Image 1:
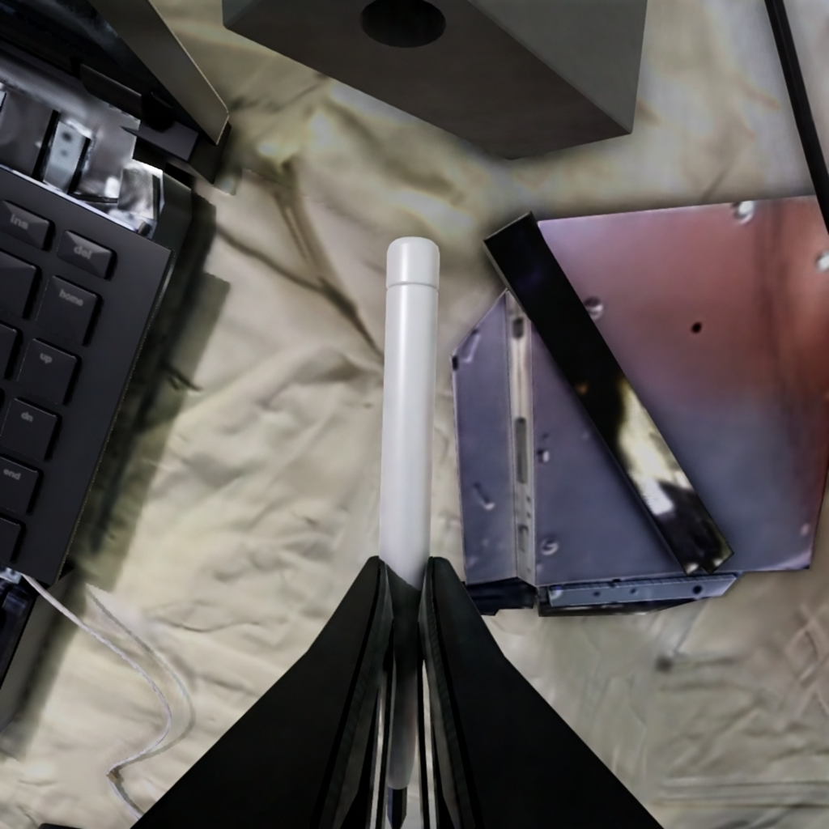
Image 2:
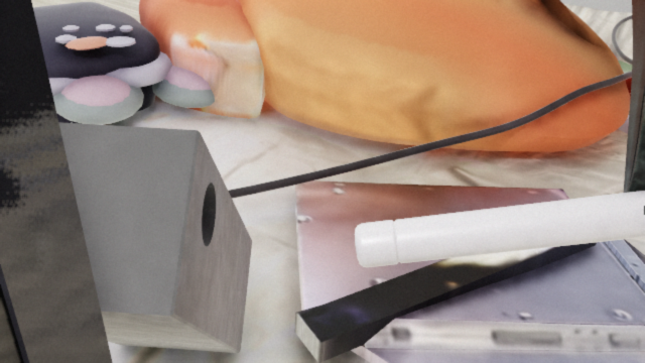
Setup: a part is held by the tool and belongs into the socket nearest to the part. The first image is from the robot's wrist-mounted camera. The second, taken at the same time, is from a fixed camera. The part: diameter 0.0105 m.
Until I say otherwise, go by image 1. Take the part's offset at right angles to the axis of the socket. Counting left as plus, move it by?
3.0 mm
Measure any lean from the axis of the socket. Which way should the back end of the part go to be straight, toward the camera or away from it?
Away from the camera, by 12°.
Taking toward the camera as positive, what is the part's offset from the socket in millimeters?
-7.9 mm
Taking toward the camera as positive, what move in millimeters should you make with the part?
7.9 mm
